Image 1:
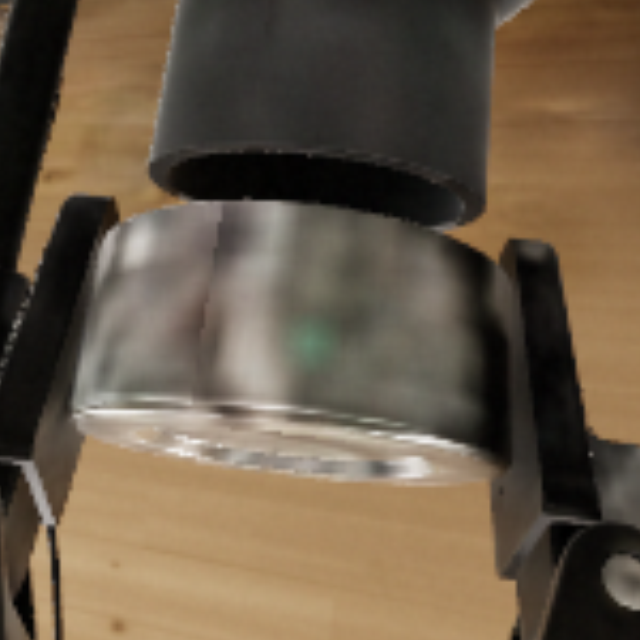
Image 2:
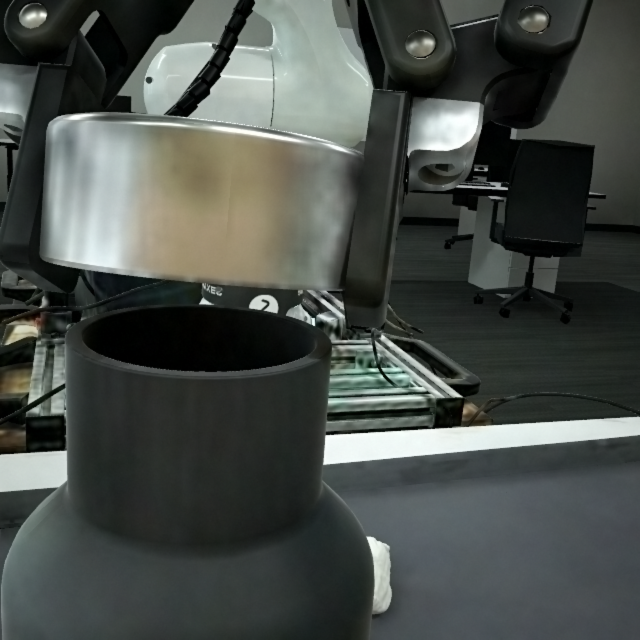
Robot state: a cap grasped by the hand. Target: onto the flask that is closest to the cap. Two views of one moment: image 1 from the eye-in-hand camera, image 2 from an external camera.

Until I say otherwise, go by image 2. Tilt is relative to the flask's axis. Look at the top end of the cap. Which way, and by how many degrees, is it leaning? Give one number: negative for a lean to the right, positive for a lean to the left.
-2.9°
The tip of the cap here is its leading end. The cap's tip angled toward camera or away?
toward
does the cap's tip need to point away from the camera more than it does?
yes
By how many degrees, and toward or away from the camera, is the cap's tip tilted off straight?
8.1 degrees, toward the camera.
